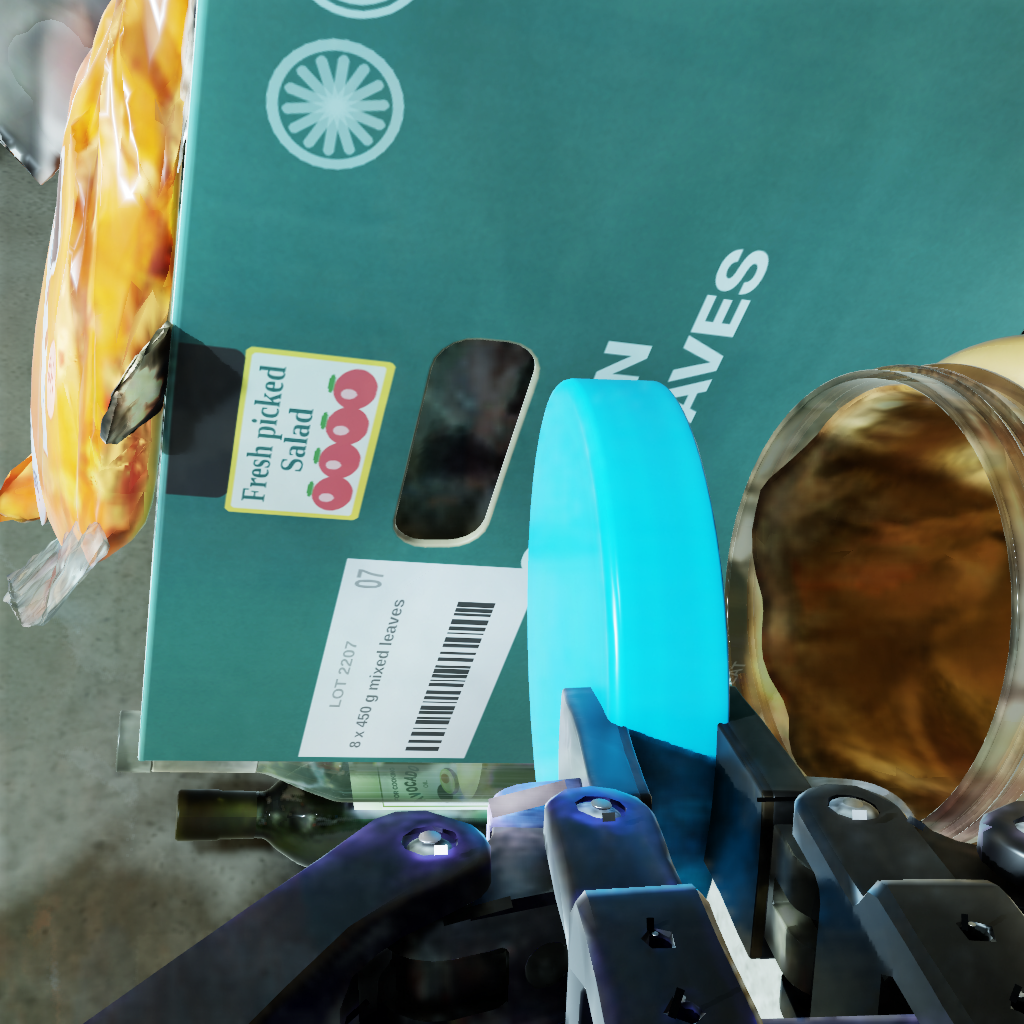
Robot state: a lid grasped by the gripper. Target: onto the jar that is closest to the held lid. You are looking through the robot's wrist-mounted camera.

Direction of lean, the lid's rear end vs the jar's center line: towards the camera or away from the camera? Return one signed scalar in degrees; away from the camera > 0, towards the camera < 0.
12
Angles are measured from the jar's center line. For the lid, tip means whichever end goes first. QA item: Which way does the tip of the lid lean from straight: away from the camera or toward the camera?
The tip leans 12° toward the camera.
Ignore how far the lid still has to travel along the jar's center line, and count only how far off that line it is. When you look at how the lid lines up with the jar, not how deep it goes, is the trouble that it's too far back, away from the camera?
Yes
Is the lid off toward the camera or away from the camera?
away from the camera
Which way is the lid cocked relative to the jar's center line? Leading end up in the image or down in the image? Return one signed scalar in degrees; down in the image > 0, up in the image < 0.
-4
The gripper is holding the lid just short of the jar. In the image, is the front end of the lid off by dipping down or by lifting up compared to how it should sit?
up
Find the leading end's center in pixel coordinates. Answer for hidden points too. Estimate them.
[650, 651]
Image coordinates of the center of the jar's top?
[840, 603]
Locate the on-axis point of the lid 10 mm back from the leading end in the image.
[593, 652]
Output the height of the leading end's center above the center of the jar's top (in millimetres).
33.5
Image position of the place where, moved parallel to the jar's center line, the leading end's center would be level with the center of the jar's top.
[817, 657]
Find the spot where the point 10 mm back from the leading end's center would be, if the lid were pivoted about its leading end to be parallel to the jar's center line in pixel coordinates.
[596, 649]
